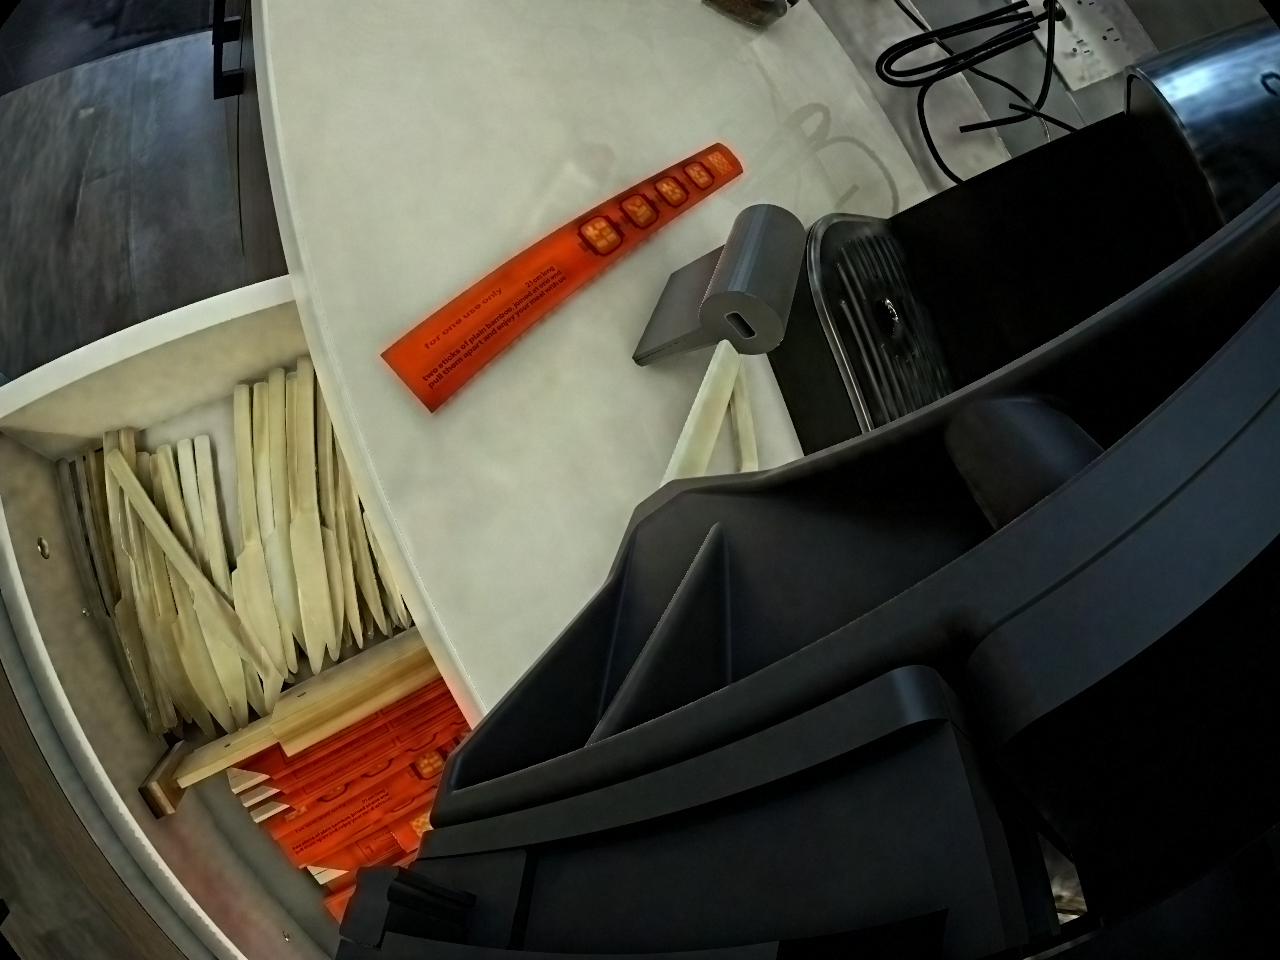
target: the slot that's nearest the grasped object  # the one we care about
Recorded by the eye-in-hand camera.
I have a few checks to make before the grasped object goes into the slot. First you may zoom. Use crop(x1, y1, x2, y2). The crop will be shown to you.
crop(590, 270, 790, 470)
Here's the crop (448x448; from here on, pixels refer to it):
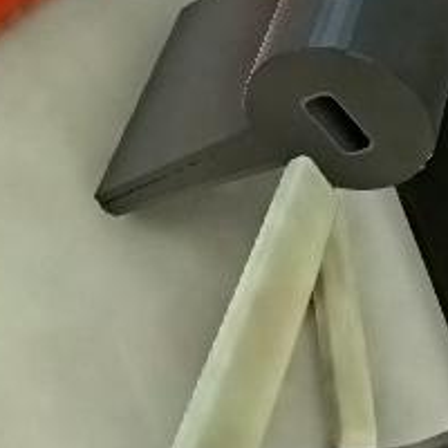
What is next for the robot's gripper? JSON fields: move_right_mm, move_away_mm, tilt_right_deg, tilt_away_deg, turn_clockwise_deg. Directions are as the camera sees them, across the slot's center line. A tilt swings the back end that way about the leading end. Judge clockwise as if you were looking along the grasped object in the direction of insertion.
{"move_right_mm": 0.6, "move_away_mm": -3.0, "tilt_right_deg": 1, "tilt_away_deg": 15, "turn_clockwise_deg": 1}
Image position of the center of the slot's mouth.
(337, 124)
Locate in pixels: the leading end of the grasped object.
(316, 177)
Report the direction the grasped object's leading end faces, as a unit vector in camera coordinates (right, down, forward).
[0.32, -0.71, 0.63]
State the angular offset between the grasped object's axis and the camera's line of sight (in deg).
34.5°
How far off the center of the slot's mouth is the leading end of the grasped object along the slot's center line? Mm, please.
8 mm
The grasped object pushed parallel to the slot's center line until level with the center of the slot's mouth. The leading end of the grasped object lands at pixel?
(329, 136)
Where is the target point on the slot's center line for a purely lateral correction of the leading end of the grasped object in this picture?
(324, 165)
